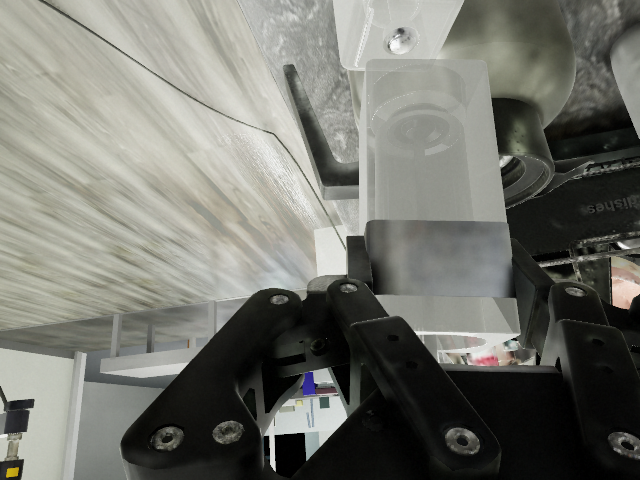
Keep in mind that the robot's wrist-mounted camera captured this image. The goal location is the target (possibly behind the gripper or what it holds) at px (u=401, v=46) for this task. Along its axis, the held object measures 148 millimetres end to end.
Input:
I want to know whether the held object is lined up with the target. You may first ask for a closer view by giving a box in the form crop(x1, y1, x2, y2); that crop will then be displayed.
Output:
crop(360, 0, 550, 190)
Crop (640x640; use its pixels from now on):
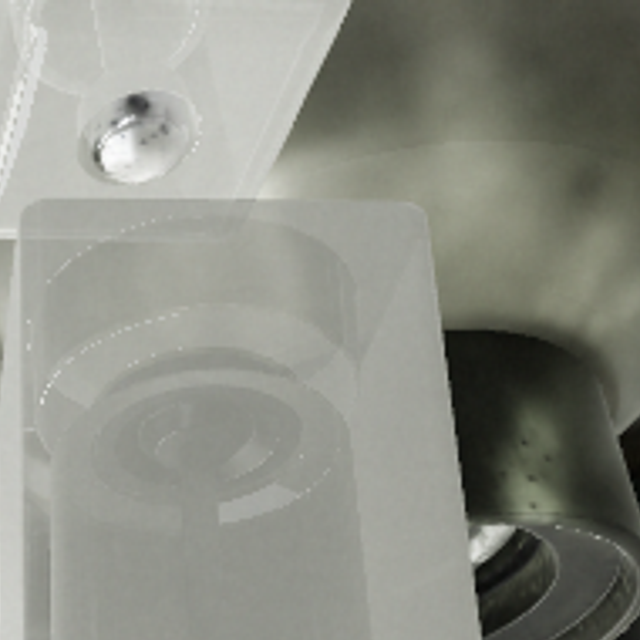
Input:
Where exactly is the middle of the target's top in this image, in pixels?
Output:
(141, 157)
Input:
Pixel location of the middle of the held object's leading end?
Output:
(189, 327)
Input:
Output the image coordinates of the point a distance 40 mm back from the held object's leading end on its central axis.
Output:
(205, 604)
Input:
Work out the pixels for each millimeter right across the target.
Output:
7.9
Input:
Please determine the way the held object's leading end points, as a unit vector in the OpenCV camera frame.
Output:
[0.03, -0.93, 0.36]
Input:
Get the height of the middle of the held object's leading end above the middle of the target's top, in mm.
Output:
25.1 mm
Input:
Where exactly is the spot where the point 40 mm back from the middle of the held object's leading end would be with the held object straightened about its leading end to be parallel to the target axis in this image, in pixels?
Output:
(242, 601)
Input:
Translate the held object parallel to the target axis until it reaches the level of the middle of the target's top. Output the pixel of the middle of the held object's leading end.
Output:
(160, 176)
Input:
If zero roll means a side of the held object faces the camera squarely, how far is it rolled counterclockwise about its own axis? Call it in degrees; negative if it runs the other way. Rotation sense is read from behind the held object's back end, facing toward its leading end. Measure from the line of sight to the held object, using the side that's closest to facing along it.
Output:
-12
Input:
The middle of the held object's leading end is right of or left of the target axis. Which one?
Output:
Right
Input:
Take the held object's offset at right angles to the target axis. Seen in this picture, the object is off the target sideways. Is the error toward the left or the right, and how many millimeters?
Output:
Toward the right, 1.9 mm
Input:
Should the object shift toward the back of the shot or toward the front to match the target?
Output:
Toward the front
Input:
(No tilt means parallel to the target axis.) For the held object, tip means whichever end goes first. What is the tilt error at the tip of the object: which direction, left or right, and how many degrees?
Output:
Right, 6°
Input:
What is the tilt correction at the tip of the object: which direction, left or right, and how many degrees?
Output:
Left, 6°
